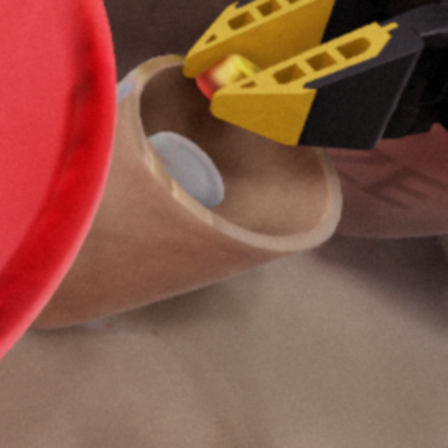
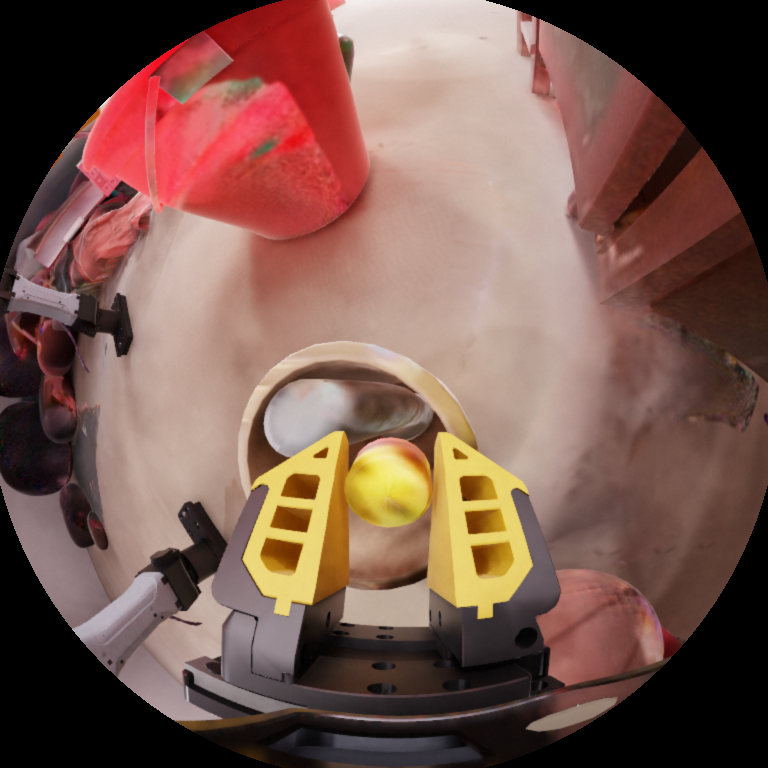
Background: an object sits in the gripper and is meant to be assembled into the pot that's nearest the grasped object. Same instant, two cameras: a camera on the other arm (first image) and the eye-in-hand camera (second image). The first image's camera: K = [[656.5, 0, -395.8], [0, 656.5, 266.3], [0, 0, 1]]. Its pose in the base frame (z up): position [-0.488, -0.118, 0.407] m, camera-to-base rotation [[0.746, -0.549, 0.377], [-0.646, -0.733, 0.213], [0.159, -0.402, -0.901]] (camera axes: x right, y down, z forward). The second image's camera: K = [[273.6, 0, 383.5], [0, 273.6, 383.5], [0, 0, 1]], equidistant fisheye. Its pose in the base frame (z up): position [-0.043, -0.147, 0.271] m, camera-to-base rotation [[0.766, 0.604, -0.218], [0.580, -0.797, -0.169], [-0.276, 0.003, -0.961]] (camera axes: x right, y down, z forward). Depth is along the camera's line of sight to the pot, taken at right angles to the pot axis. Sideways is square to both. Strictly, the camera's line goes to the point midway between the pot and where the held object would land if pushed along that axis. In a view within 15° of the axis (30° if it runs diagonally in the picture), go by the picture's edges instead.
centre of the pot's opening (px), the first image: [234, 145]
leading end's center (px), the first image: [218, 95]
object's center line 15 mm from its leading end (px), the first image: [248, 75]
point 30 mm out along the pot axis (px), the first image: [295, 111]
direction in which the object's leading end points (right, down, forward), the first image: [-0.33, 0.50, 0.80]
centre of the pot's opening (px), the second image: [336, 484]
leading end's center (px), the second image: [391, 473]
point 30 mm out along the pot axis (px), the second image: [301, 510]
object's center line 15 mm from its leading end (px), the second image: [387, 493]
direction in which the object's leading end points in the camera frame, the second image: [0.11, -0.15, 0.98]
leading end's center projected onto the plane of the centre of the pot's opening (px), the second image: [395, 469]
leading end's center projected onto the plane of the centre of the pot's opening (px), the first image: [208, 102]

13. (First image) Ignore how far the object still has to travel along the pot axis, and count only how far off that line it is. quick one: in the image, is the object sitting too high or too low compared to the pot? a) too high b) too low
a

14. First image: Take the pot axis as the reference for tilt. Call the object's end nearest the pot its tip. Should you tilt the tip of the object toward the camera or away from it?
away

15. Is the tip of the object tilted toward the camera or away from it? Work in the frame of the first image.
toward
